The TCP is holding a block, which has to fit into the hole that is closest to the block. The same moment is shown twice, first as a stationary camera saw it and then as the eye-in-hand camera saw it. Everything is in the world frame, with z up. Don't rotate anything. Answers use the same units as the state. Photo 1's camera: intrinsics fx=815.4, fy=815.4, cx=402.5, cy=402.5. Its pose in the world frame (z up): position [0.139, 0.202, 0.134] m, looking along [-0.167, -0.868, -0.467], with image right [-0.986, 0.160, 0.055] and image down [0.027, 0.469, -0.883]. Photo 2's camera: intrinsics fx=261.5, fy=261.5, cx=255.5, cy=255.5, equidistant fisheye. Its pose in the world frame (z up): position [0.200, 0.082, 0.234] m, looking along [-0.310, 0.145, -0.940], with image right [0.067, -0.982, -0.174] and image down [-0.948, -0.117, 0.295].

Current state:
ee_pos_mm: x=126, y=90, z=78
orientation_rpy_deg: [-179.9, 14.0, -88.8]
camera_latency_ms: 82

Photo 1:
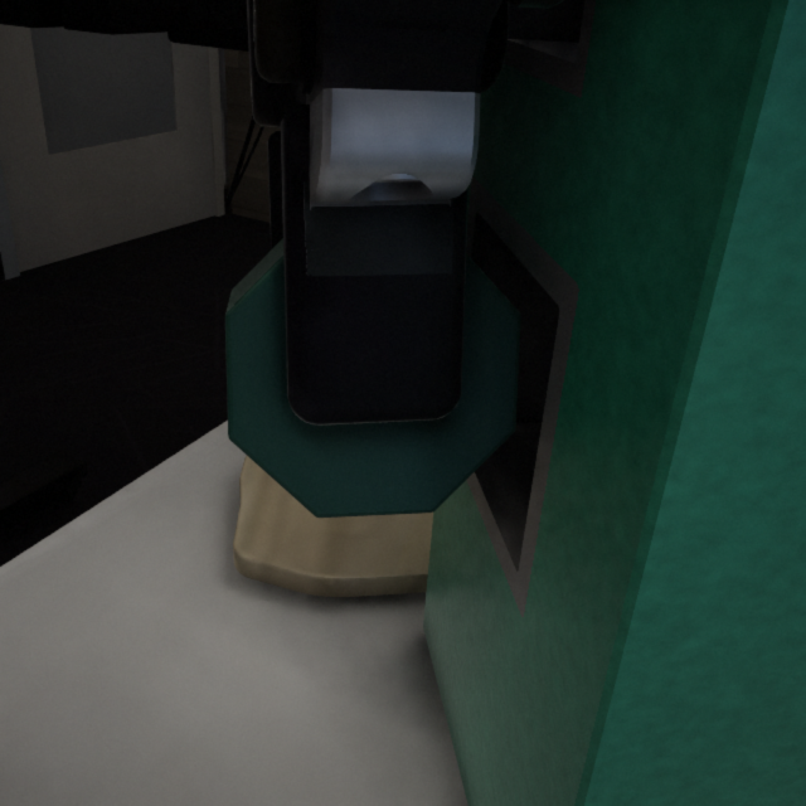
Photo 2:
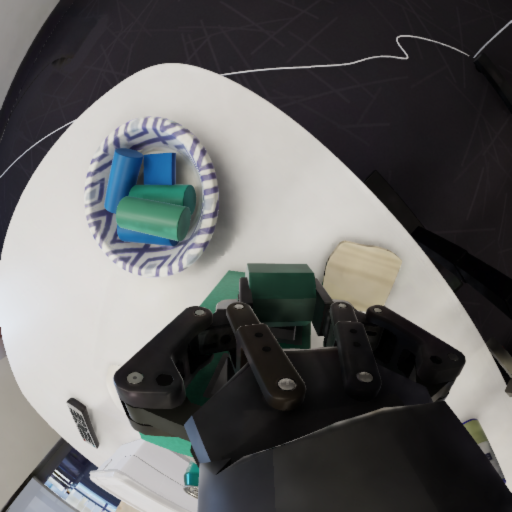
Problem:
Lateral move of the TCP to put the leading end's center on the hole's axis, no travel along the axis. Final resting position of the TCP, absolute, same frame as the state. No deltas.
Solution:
x=126, y=96, z=76
